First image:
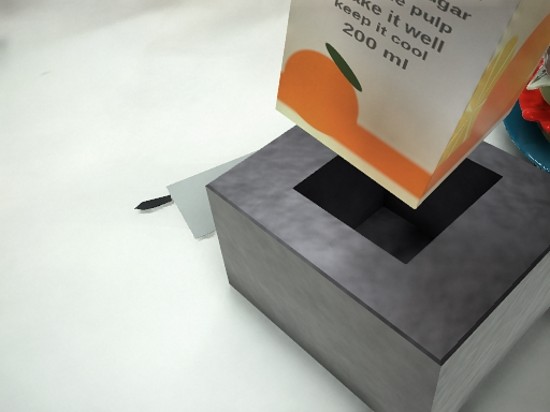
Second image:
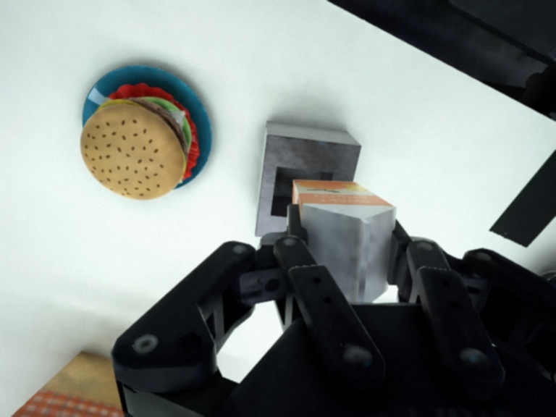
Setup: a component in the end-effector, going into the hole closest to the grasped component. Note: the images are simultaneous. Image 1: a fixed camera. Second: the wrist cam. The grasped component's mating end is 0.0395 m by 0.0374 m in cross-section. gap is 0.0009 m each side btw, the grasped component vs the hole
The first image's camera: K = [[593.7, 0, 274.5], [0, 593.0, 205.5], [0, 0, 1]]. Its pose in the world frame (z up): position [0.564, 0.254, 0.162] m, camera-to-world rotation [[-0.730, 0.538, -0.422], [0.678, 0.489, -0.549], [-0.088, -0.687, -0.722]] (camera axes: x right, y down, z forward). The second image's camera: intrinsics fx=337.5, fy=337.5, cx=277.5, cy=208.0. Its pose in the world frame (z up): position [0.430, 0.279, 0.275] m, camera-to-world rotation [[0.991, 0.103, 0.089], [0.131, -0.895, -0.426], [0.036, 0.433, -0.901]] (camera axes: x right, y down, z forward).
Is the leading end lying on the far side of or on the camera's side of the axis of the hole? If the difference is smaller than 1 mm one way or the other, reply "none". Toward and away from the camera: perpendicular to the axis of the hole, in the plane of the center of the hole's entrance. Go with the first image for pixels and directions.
Camera's side
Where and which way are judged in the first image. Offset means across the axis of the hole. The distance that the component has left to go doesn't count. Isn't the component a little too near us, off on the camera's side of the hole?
Yes
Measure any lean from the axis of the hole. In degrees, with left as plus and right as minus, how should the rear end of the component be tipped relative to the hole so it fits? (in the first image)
+13°
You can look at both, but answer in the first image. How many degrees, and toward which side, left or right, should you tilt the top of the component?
13 degrees, left
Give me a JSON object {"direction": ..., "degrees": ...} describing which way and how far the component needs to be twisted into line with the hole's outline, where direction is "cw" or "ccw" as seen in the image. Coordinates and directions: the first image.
{"direction": "cw", "degrees": 5}
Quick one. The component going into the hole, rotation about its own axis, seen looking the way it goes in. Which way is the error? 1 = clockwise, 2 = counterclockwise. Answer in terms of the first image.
2
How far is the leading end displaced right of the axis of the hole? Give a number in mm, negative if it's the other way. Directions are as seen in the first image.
-1.6
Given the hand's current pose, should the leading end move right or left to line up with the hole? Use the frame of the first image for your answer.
Right
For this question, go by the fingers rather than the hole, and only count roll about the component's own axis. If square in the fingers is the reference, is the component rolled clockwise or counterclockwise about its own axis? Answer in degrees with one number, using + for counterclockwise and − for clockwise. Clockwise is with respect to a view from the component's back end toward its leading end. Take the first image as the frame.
0
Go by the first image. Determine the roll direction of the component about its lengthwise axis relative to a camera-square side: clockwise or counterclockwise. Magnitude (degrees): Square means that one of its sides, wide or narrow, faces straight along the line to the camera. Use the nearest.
20° clockwise
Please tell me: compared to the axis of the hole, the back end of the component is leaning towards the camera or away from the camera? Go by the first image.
Towards
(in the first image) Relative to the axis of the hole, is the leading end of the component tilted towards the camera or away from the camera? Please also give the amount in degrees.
5° away
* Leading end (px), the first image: [395, 111]
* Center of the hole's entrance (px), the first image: [396, 182]
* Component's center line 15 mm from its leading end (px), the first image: [416, 58]
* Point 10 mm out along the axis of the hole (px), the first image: [398, 155]
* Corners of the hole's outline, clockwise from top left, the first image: [292, 188], [389, 117], [503, 176], [405, 265]
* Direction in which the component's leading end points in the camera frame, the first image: [-0.11, 0.59, 0.80]
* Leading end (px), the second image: [322, 209]
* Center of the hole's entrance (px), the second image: [301, 194]
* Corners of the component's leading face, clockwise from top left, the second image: [293, 179], [355, 181], [350, 237], [290, 235]
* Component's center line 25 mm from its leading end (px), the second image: [328, 218]
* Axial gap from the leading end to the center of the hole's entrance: 32.7 mm
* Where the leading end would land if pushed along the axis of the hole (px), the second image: [315, 189]
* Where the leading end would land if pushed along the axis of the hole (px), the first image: [388, 211]
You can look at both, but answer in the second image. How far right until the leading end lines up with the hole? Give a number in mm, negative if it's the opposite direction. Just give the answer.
-11.3
